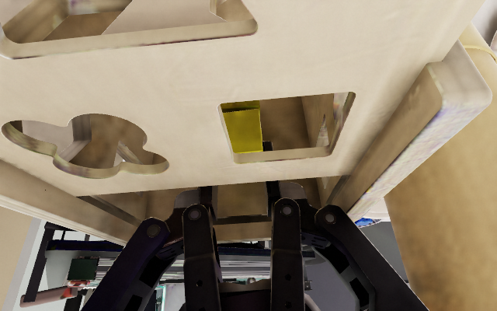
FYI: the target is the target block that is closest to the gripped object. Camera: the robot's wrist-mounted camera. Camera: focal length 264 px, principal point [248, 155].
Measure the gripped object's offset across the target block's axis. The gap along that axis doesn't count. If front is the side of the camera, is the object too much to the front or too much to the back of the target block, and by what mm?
Too much to the front, 4.0 mm.
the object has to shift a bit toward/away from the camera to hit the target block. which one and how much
away, 4.0 mm
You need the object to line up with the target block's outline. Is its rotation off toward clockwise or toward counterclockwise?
It's off toward counterclockwise.
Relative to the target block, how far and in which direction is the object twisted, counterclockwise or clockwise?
It's twisted 6° counterclockwise.
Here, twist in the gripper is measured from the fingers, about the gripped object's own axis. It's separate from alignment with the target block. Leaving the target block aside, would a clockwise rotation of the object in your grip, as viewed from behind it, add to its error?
No
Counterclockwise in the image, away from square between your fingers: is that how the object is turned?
Yes
